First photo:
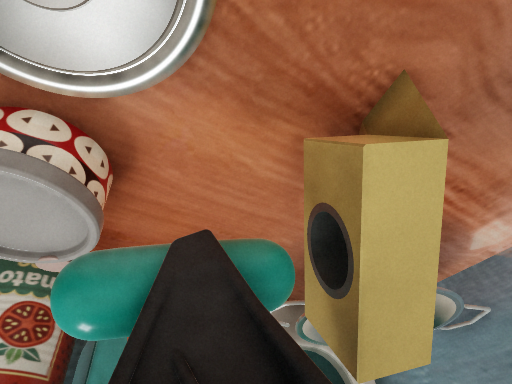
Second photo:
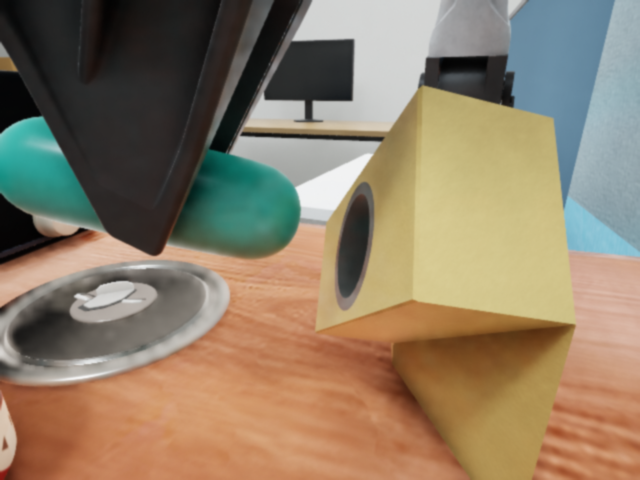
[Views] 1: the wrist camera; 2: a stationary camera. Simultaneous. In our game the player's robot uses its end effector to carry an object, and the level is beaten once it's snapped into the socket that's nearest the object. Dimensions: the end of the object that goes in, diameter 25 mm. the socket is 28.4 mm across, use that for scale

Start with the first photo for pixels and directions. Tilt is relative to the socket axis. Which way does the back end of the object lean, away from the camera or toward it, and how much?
Toward the camera, 6 degrees.

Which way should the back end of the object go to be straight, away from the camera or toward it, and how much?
Away from the camera, 6 degrees.

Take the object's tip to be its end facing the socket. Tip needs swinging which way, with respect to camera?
Toward the camera.

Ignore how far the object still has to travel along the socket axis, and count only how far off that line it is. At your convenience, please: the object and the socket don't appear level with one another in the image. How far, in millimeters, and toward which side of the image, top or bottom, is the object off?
Toward the bottom, 5 mm

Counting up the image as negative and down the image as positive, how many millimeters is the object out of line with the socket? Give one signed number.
+5 mm

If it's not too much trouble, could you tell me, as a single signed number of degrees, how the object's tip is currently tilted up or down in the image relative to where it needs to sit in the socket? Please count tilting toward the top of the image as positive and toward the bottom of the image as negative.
-2°

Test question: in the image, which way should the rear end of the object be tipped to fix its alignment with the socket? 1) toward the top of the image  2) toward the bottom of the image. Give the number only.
2
